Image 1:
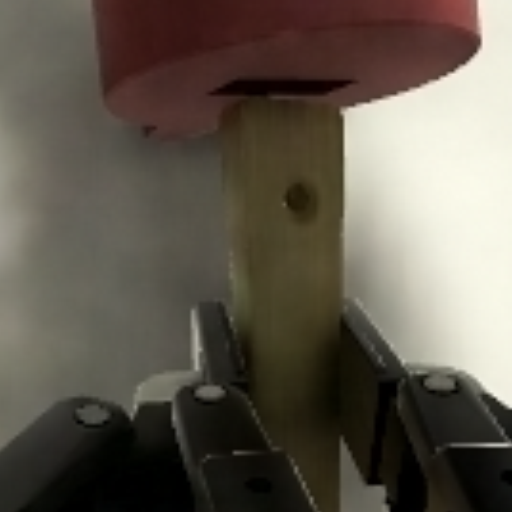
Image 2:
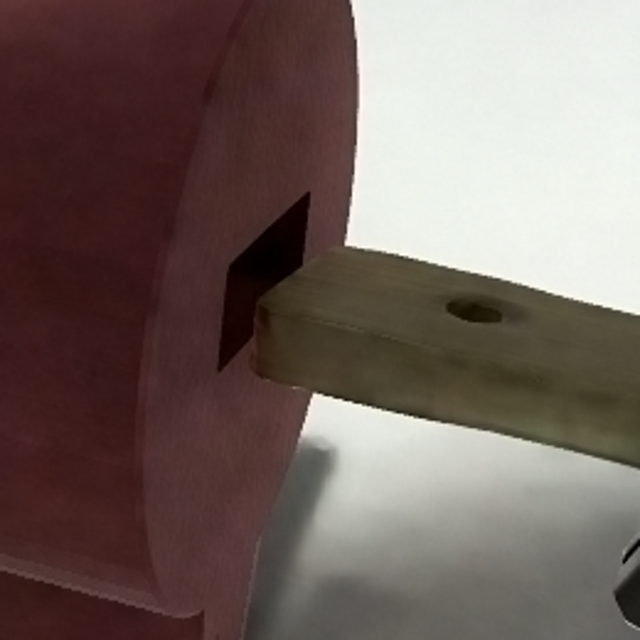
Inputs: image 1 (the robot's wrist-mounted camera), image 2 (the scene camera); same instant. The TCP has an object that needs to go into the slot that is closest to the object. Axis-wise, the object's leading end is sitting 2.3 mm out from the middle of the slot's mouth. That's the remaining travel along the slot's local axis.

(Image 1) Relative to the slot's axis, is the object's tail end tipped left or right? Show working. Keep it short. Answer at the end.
Leading end at (281, 103)
50 mm back along its center line: (293, 359)
If it were straight, that would be at (308, 357)
The difference has a component of 15.4 px left
At about 5.25 px/mm, that's 15.4 / 5.25 = 2.9 mm
Its tail end leans asin(2.9 / 50) = 3° that way, so its leading end points right
=> Left
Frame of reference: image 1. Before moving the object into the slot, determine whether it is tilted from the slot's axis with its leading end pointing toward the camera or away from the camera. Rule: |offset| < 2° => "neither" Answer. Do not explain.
Away
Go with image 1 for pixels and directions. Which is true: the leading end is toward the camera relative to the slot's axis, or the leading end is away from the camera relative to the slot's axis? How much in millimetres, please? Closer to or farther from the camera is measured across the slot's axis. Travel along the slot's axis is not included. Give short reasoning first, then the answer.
Image 1: leading end at (281, 103), slot at (284, 87)
Image 2: leading end at (289, 303), slot at (266, 275)
Let g be the gap along the axis, d the offset away from image 1's camera, and s the offset to the right in image 1
s ≈ -0.8 mm
In image 1 it looks 3.0 mm out along the axis: 0.98 g + 0.21 d = 3.0
In image 2 it looks 2.4 mm across the axis (down is positive): 0.54 d - 0.84 s = 2.4
Solving: g = 2.4 mm, d = 3.2 mm
=> Away, 3.2 mm
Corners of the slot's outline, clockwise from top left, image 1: (204, 94), (236, 78), (362, 79), (325, 94)
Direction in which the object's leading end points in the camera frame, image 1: [-0.04, -1.00, 0.03]
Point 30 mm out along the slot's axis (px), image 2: (559, 335)
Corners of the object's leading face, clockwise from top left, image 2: (248, 301), (332, 240), (325, 305), (241, 374)
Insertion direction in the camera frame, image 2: [-0.94, -0.16, 0.31]
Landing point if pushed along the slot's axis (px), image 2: (267, 299)
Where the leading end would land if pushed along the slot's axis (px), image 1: (280, 91)
